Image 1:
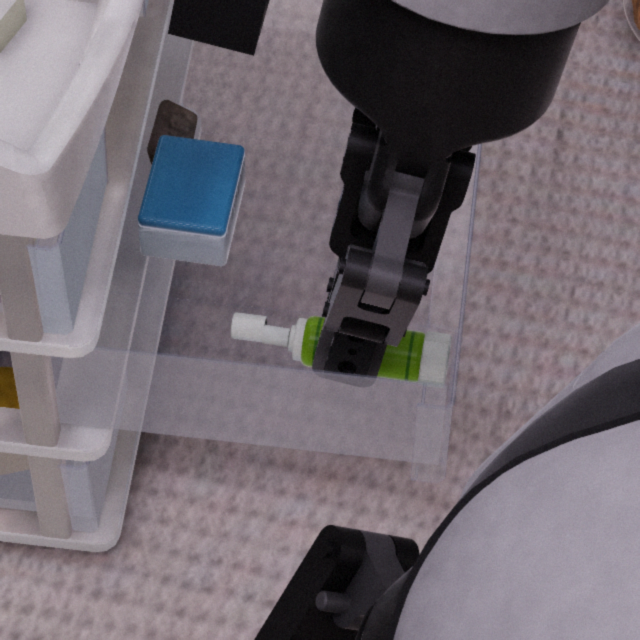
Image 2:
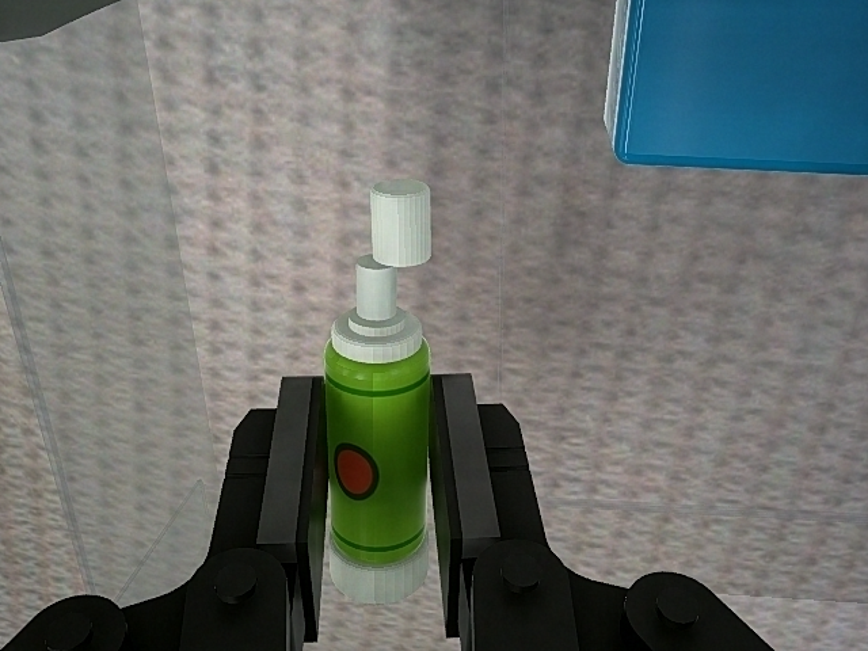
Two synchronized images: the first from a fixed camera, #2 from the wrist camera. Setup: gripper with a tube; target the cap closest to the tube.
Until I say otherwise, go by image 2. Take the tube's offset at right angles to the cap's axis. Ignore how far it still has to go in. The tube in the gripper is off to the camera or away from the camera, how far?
To the camera, 1.7 mm.
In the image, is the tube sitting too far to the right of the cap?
No
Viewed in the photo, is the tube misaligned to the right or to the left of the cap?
Left
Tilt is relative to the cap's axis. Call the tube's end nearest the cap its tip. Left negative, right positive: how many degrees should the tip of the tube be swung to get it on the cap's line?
-1.6°
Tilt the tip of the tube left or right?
Left
